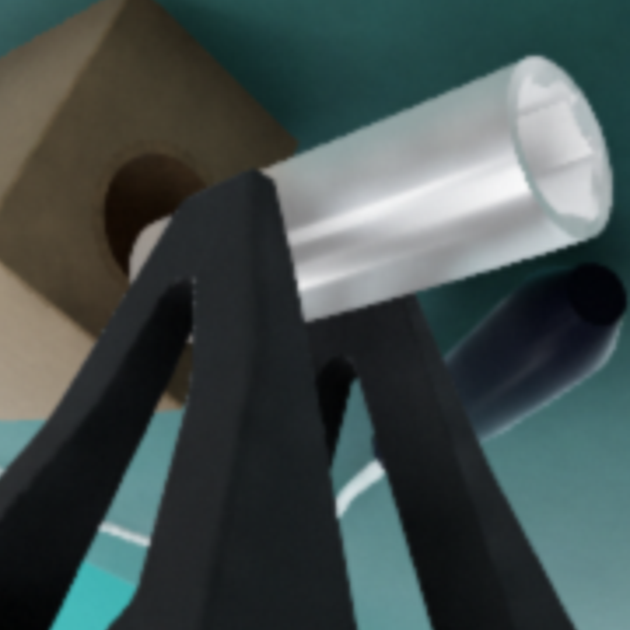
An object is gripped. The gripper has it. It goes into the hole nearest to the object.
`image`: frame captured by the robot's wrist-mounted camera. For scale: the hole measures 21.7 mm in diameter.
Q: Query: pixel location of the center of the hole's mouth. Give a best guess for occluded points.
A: (163, 224)
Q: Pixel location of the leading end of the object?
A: (176, 281)
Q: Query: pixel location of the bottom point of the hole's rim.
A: (182, 295)
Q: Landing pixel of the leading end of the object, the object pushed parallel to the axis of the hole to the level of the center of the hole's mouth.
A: (158, 285)
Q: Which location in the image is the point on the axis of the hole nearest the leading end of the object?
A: (181, 219)
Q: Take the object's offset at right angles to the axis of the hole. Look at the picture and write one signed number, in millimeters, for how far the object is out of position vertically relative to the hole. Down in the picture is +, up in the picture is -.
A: +8.4 mm
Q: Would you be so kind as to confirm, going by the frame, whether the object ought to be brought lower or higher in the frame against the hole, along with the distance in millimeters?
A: Higher, 8.4 mm
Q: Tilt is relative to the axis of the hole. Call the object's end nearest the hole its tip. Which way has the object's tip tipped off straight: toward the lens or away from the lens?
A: Toward the lens, by 2.2°.
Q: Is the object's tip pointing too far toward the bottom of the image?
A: Yes
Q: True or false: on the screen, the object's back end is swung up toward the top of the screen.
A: True
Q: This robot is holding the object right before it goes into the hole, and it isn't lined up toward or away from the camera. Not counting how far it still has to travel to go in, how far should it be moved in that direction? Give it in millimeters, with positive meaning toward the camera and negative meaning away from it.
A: -3.9 mm
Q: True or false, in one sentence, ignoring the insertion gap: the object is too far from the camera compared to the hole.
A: False, it is not too far from the camera.
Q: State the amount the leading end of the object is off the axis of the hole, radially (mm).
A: 9.3 mm
